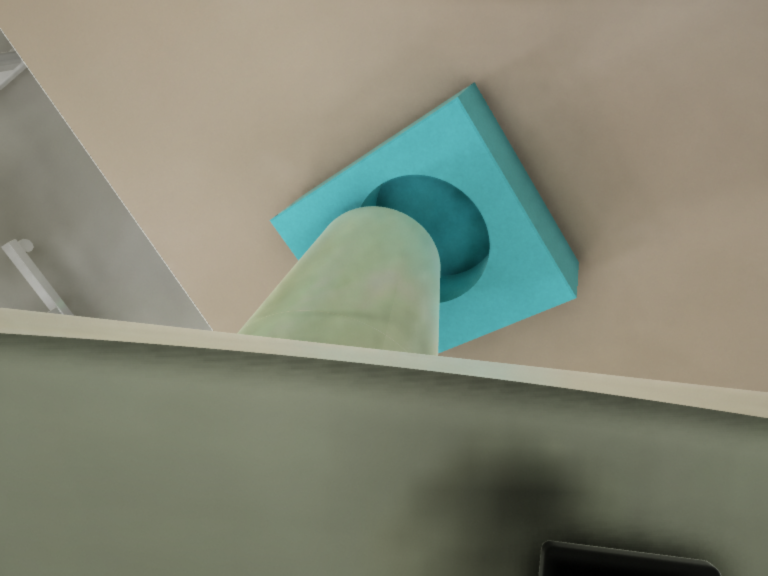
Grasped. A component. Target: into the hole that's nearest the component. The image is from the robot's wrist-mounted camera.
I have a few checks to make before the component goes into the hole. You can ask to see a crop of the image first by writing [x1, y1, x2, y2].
[230, 70, 550, 390]
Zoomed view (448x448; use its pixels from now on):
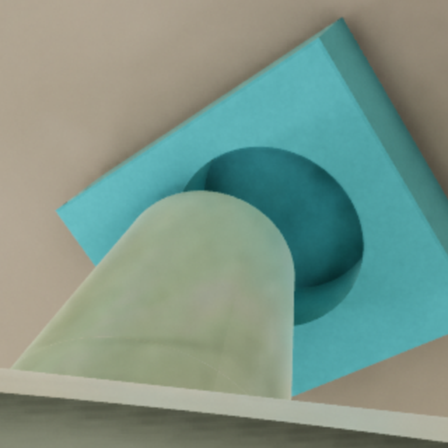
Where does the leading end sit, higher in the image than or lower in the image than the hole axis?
lower
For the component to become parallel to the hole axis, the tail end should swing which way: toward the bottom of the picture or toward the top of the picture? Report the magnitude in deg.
up, 2°
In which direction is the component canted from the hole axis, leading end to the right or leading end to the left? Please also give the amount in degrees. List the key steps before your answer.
Leading end at (207, 270)
50 mm back along its center line: (180, 342)
If it were straight, that would be at (158, 335)
The difference has a component of 21.5 px to the right
At about 2.96 px/mm, that's 21.5 / 2.96 = 7.3 mm
Its tail end leans asin(7.3 / 50) = 8° that way, so its leading end points to the left
So: left, 8°
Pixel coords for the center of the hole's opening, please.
(265, 241)
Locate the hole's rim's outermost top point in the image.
(268, 147)
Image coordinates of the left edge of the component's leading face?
(124, 264)
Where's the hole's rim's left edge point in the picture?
(174, 229)
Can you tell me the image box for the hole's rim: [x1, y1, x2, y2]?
[175, 146, 363, 327]
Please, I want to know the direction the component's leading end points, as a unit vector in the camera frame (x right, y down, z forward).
[0.17, -0.50, 0.85]
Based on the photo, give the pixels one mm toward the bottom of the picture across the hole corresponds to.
2.5
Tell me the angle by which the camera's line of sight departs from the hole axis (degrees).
28°
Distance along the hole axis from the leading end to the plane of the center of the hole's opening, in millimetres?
11.6 mm
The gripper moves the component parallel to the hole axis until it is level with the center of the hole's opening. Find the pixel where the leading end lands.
(217, 257)
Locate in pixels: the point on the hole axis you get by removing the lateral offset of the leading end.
(257, 254)
